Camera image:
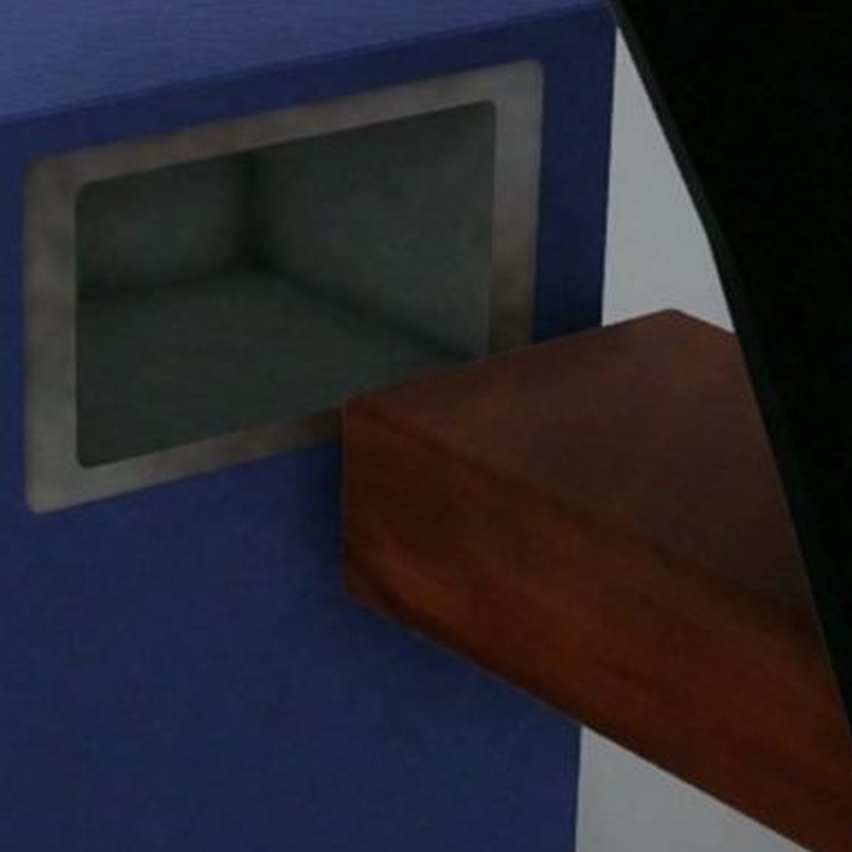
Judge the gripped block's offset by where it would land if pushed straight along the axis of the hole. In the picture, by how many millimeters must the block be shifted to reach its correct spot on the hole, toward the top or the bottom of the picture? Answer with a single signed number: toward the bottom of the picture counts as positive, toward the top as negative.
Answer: -3.8 mm

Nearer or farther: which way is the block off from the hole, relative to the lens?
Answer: Farther

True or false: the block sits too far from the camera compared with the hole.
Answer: True
